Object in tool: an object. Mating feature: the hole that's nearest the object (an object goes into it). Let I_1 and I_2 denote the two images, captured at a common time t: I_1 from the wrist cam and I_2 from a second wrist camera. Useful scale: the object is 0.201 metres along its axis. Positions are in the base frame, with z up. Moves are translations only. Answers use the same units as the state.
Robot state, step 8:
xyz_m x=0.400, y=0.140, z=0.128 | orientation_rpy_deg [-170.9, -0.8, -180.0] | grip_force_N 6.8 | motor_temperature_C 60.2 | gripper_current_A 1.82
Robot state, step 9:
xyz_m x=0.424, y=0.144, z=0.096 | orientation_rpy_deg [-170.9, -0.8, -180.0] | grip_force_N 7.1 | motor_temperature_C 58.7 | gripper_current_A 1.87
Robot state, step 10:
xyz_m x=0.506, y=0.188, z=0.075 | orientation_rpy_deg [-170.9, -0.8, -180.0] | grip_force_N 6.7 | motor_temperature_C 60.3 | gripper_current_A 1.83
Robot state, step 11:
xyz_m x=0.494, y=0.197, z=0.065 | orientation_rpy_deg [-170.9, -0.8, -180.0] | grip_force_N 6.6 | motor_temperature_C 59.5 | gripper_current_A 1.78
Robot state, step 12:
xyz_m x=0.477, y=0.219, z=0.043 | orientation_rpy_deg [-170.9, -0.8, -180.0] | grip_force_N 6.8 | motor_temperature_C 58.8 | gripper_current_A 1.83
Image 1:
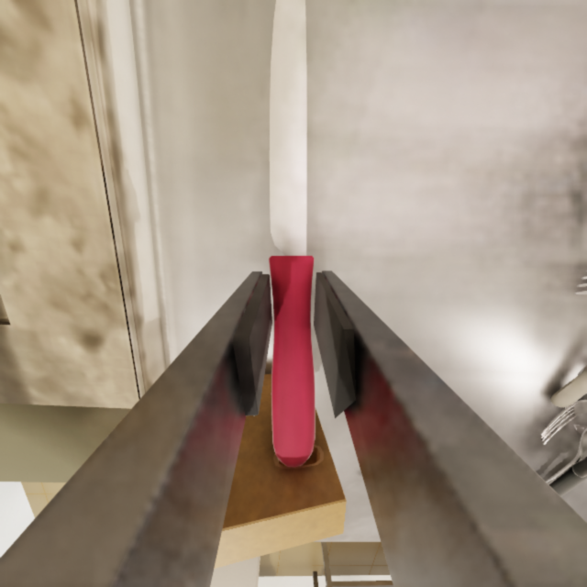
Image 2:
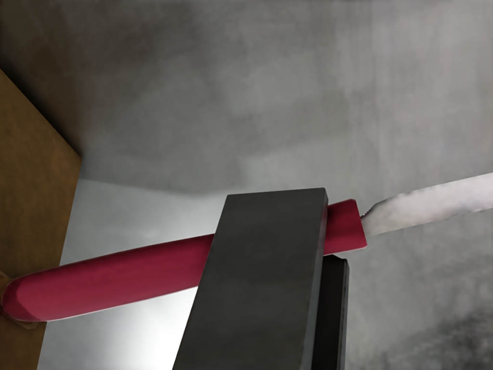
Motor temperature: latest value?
58.8 C
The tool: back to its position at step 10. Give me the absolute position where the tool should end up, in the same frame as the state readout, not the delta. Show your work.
Now at x=0.477, y=0.219, z=0.043
Move by x=0.029, y=-0.031, z=0.032
x: 0.477 + 0.029 = 0.506
y: 0.219 - 0.031 = 0.188
z: 0.043 + 0.032 = 0.075
Answer: x=0.506, y=0.188, z=0.075
